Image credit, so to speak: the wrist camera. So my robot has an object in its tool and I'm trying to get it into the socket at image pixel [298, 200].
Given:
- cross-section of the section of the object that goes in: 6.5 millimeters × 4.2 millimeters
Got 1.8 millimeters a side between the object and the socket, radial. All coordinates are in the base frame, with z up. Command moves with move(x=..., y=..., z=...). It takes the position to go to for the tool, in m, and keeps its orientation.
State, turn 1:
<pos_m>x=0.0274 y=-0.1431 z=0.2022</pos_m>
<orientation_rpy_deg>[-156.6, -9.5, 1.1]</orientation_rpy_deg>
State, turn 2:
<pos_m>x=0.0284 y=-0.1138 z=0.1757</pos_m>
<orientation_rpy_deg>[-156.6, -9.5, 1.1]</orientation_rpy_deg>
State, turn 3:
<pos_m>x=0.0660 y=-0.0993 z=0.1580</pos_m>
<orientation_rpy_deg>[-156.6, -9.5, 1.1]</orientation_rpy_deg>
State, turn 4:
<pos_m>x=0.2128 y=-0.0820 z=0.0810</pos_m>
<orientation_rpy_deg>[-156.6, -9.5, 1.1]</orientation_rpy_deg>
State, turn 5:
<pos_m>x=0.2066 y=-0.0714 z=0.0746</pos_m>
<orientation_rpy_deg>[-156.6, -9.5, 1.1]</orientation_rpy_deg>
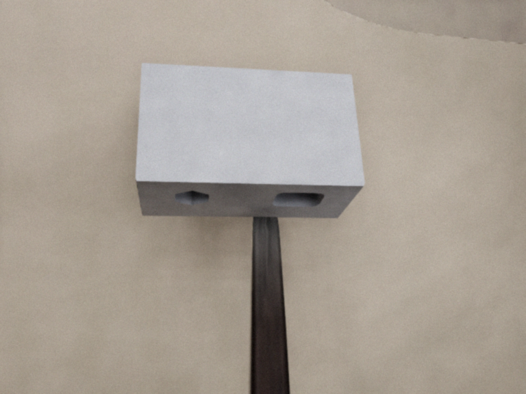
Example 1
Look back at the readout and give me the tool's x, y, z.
x=0.2066 y=-0.0714 z=0.0746
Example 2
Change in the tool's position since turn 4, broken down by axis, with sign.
x=-0.0062 y=0.0106 z=-0.0064
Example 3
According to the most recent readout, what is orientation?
[-156.6, -9.5, 1.1]
